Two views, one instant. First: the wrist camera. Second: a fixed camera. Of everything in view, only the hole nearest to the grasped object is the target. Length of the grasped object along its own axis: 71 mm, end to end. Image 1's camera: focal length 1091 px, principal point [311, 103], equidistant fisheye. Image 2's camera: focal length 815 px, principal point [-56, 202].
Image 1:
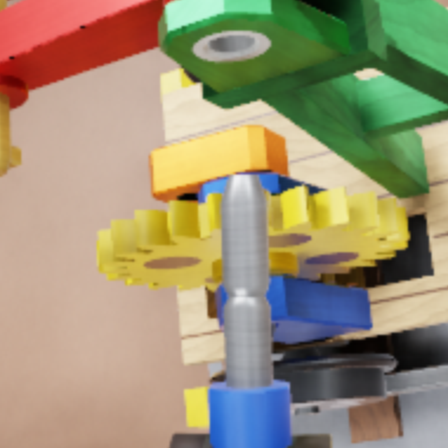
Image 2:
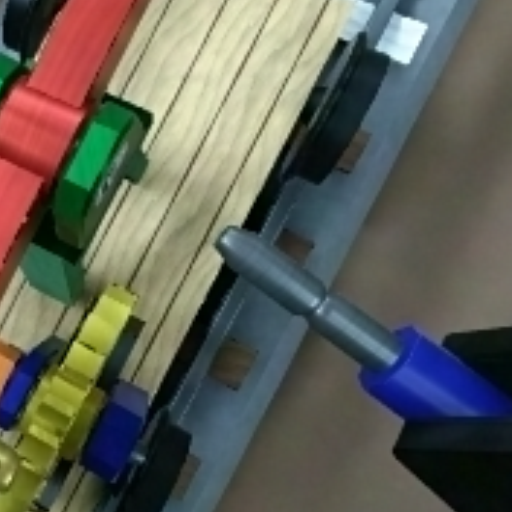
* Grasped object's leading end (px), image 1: [243, 175]
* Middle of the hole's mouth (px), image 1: [231, 46]
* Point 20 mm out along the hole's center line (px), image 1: [243, 170]
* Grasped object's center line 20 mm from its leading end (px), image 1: [247, 309]
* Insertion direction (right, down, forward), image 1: [-0.11, -0.94, 0.33]
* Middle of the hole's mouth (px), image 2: [110, 174]
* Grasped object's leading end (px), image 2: [222, 235]
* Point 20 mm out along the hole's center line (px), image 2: [225, 228]
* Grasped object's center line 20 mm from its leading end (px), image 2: [326, 311]
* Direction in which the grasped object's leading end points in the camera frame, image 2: [-0.79, -0.61, 0.10]
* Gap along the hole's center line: 20 mm
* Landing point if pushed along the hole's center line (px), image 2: [108, 181]
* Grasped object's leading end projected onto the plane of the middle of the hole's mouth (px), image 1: [231, 50]

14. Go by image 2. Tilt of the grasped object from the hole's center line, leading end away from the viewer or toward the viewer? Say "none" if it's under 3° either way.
Toward

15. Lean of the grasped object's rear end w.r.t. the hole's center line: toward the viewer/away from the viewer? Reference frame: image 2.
Away

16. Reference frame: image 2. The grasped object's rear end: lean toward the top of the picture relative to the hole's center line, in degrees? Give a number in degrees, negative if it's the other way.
-11.4

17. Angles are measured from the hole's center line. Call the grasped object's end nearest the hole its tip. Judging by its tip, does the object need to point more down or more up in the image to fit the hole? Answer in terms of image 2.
down
